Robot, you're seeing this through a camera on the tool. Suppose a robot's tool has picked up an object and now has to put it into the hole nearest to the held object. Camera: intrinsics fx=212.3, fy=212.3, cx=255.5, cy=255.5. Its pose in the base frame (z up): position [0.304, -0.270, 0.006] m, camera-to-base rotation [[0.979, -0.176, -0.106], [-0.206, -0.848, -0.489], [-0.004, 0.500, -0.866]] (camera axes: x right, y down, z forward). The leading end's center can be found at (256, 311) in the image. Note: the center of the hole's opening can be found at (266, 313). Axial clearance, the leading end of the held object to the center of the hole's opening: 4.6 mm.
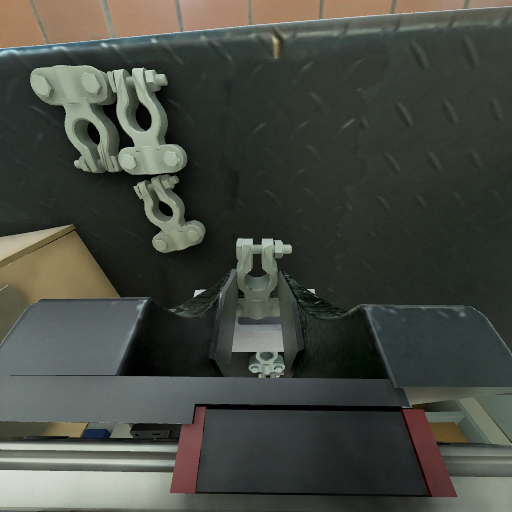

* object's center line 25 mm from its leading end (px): (257, 286)
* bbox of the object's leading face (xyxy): [230, 303, 282, 320]
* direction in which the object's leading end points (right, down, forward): [0.00, 0.85, 0.53]
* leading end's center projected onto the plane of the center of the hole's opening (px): (256, 314)

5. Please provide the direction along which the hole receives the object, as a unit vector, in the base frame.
[-0.19, -0.95, -0.26]

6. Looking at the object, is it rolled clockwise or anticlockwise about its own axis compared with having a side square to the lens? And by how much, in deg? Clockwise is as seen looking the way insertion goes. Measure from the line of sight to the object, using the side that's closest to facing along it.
1° anticlockwise

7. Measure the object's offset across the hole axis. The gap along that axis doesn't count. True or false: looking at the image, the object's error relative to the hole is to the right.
False

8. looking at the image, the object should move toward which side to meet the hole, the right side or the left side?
the right side

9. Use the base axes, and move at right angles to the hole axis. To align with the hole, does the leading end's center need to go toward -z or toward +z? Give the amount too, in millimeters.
0.8 mm -z

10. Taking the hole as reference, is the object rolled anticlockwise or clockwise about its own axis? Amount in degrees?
1° anticlockwise

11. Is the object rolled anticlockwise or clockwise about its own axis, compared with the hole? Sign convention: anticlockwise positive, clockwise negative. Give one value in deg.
1

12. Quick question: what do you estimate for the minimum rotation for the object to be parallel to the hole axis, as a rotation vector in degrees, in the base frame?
[13, -3, 1]

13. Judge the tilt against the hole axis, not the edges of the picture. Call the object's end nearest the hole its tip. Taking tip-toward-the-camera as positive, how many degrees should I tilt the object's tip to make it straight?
-13 degrees
